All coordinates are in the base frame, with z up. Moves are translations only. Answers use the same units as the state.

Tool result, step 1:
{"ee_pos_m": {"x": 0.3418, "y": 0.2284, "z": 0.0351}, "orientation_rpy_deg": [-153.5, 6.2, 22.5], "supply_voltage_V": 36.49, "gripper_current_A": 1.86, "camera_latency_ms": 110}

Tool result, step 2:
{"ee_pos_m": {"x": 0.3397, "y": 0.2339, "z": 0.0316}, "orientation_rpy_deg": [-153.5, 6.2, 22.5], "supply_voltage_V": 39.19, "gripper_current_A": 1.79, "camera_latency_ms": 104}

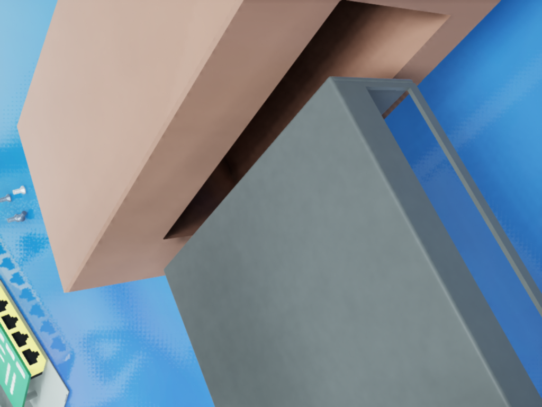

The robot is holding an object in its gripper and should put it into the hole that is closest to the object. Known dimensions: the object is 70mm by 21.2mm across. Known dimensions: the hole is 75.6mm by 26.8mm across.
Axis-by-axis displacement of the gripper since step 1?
{"x": -0.0021, "y": 0.0055, "z": -0.0035}

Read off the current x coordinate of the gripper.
0.3397 m
